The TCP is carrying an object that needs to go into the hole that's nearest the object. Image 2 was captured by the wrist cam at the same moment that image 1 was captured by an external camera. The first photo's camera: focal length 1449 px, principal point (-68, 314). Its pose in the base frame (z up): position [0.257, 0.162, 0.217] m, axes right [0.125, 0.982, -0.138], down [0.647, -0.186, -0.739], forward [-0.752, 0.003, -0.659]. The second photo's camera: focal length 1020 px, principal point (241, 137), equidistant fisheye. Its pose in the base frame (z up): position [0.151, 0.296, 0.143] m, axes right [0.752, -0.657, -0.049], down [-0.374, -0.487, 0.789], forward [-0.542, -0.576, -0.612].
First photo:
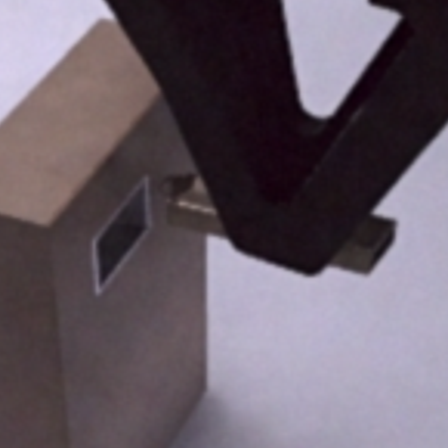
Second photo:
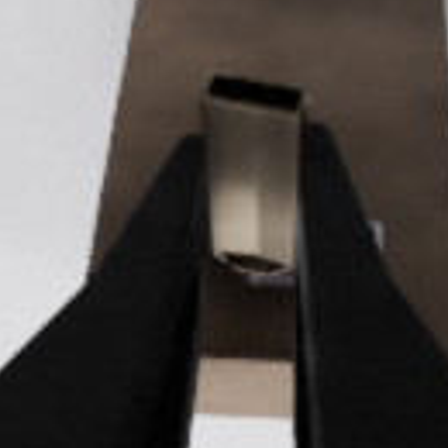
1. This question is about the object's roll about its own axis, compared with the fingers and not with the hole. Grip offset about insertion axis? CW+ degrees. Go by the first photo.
+11°

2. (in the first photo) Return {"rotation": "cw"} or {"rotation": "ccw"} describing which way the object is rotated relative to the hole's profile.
{"rotation": "cw"}

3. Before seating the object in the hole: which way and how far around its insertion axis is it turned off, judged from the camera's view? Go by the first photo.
clockwise 10°

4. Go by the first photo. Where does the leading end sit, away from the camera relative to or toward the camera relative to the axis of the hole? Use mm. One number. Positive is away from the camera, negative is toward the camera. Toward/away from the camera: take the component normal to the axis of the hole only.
3.9

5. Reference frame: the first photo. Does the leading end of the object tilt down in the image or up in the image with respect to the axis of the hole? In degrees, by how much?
0°

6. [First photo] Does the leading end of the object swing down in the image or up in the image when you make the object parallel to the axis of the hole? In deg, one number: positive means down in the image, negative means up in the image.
0
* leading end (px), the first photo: (160, 192)
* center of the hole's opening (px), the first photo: (122, 234)
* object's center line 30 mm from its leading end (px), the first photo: (336, 236)
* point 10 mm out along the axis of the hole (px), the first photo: (178, 249)
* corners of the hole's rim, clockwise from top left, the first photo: (145, 179), (147, 228), (99, 290), (95, 240)
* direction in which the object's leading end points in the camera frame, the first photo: [-0.83, -0.27, 0.49]
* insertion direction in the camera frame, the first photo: [-0.84, -0.27, 0.48]
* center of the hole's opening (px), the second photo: (315, 253)
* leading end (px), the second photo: (256, 261)
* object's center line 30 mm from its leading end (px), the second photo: (255, 132)
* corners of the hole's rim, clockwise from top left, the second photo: (256, 221), (375, 225), (375, 286), (252, 281)
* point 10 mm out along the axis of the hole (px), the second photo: (317, 215)
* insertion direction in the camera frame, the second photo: [0.02, 0.61, 0.79]
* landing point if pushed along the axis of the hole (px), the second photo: (256, 272)
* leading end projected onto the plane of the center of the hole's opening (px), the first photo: (144, 188)
